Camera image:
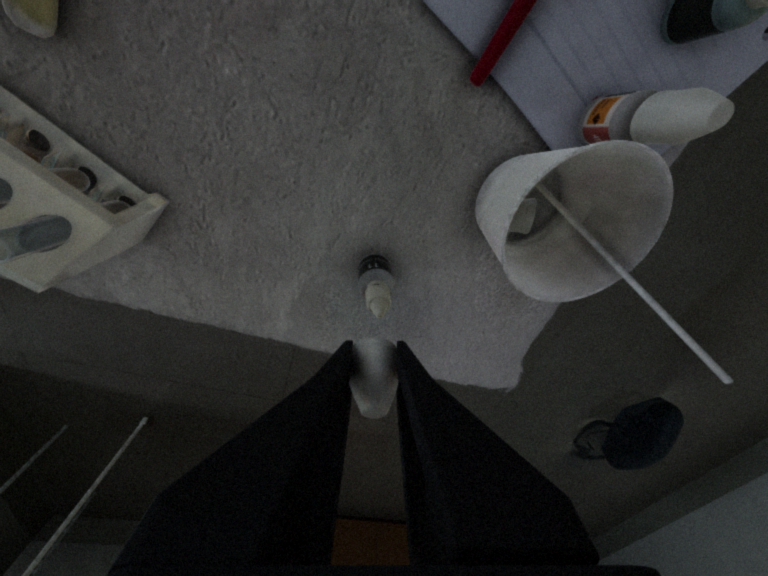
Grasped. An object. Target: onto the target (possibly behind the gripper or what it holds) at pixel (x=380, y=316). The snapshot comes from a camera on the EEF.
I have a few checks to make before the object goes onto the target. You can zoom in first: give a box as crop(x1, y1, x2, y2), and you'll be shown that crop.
crop(280, 290, 430, 440)
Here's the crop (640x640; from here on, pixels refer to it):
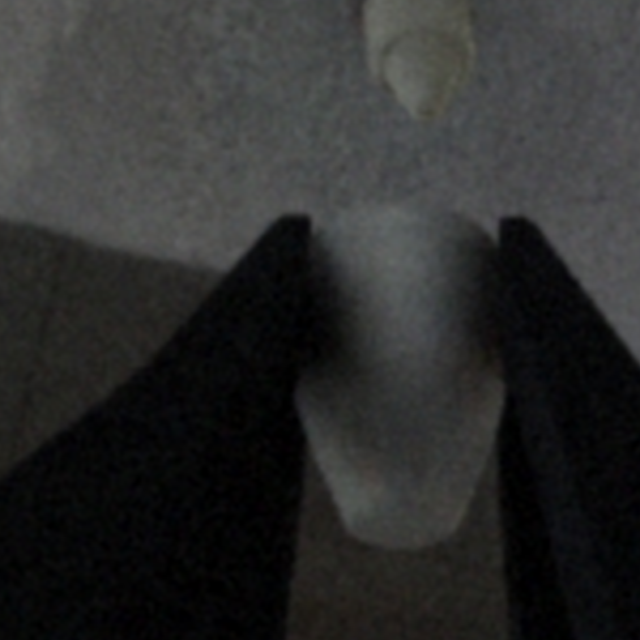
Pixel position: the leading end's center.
[399, 260]
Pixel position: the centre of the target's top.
[427, 112]
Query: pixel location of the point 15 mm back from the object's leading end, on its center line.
[401, 406]
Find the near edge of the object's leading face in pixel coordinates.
[395, 200]
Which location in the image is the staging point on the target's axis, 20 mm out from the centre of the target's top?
[435, 229]
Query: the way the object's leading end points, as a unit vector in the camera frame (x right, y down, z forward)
[-0.04, -0.68, 0.73]
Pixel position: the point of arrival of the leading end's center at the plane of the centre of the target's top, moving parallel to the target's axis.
[395, 110]
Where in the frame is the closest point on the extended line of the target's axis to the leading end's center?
[437, 262]
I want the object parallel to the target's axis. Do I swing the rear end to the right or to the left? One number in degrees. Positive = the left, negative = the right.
-1
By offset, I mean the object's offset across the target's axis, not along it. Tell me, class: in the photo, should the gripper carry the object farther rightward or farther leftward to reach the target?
It should carry it farther rightward.
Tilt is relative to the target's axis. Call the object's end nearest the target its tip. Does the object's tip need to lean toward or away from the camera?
It needs to lean away from the camera.
